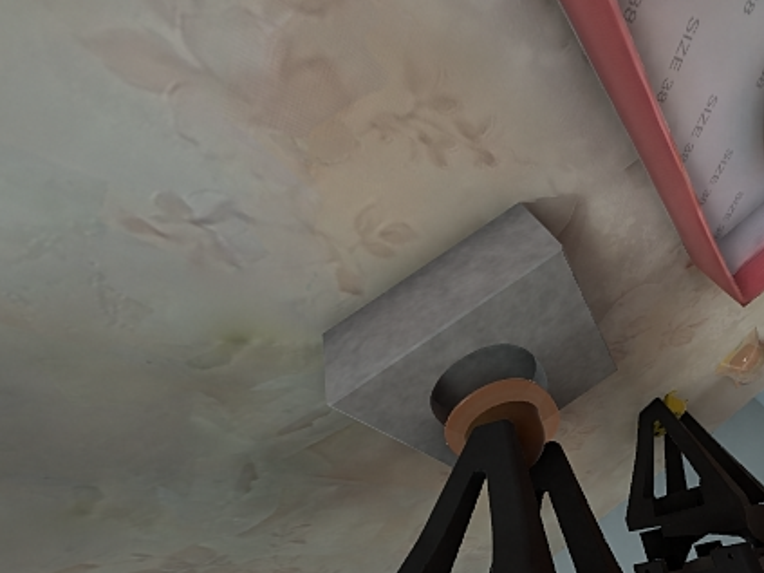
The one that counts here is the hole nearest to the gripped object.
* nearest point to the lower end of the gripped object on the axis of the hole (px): (504,411)
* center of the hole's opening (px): (496,394)

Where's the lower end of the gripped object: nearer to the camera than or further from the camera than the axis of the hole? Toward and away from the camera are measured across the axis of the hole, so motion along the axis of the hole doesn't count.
further

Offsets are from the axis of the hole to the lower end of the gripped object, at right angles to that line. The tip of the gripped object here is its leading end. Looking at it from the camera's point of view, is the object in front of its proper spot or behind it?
behind
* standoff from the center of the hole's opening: 7.6 mm

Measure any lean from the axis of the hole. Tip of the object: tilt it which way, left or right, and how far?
3° to the left
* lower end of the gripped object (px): (508,424)
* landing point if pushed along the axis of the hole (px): (500,408)
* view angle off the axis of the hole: 55°

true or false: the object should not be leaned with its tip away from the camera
true

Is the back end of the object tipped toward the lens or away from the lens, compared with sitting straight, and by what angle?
Toward the lens, 4°
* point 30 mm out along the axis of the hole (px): (531,468)
